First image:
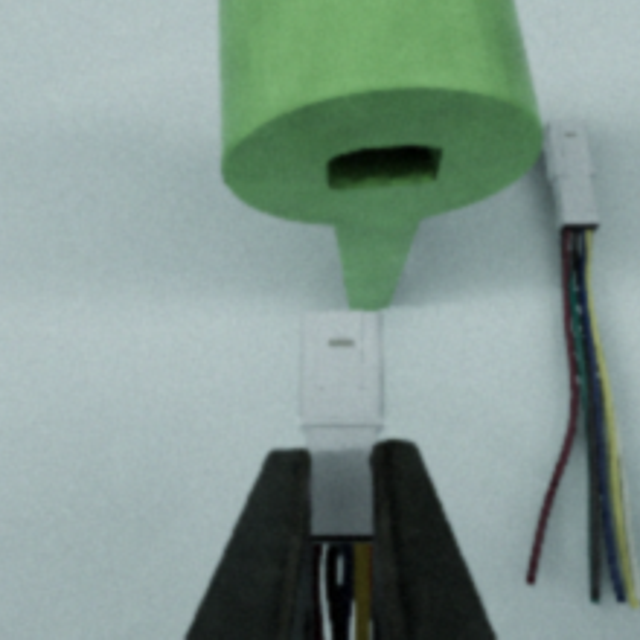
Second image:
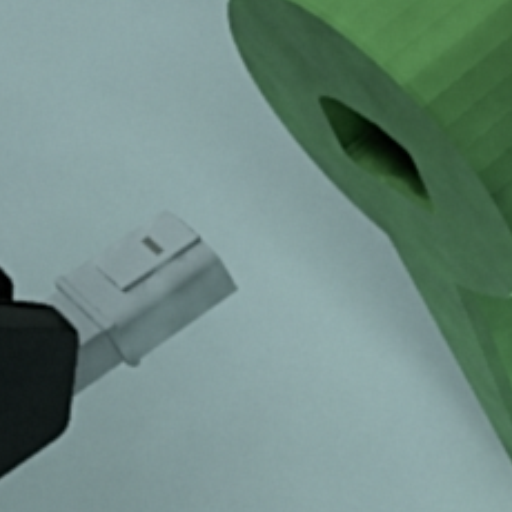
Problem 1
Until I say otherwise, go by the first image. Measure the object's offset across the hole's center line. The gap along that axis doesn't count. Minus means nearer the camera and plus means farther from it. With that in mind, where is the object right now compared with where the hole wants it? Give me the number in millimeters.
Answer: +2.3 mm
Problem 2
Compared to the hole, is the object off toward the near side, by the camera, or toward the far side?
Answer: Toward the far side, 2.3 mm.
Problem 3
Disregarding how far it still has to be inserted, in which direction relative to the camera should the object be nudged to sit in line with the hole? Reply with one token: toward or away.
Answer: toward
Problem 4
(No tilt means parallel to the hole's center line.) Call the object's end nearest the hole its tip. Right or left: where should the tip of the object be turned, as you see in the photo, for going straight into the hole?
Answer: left
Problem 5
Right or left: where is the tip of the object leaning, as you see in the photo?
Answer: right
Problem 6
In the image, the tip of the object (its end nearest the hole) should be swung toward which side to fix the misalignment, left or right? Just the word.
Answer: left
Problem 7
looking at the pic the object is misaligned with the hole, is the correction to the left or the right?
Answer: to the right
